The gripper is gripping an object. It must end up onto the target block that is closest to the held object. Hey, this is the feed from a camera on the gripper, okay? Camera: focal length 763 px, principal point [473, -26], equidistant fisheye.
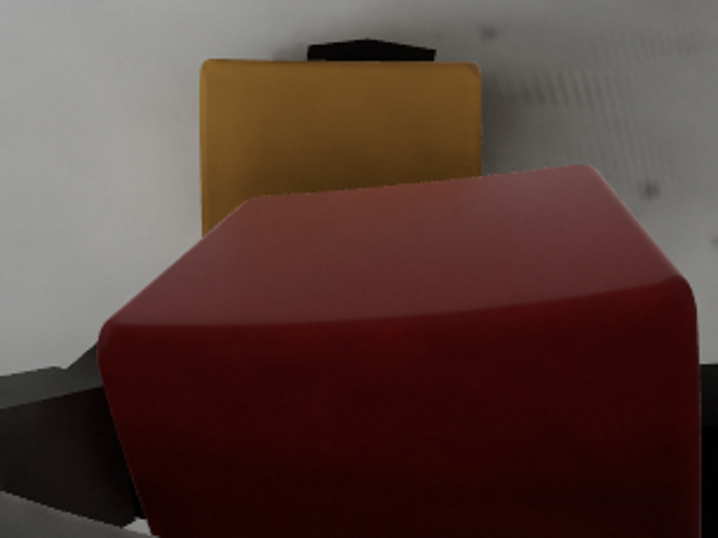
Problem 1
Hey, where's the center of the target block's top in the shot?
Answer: [341, 204]
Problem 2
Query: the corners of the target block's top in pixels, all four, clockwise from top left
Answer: [198, 57], [483, 61], [484, 334], [205, 337]
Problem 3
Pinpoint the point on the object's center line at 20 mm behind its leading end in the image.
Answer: [433, 417]
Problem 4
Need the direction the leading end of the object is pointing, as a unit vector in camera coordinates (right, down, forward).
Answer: [-0.01, 0.04, 1.00]
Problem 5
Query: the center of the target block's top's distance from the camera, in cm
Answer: 12.6 cm
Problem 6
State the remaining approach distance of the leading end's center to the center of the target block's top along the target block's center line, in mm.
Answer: Hard to tell when looking along the axis: roughly 14 to 27 mm. A look from the side would help.
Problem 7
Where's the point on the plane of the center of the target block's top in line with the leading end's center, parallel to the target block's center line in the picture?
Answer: [418, 294]
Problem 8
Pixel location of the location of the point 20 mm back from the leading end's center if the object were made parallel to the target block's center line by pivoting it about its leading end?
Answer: [464, 403]
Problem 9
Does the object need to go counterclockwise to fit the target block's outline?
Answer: No
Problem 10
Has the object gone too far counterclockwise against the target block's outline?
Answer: Yes
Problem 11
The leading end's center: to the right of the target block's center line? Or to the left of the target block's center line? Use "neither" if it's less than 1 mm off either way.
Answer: Right
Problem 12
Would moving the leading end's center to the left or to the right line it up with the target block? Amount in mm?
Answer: 12.5 mm left
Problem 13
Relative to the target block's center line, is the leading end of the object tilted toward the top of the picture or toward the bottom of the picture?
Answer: Up
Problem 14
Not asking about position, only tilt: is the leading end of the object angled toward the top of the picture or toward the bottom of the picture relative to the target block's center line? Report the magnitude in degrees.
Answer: 5° up
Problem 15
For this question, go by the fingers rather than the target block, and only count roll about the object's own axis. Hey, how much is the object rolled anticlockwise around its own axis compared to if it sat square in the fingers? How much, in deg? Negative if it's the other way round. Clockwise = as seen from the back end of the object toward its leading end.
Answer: 10
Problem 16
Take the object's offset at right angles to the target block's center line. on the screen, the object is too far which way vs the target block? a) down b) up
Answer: a
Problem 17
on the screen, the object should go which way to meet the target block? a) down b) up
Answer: b
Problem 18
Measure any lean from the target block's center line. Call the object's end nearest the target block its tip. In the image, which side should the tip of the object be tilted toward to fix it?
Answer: Left
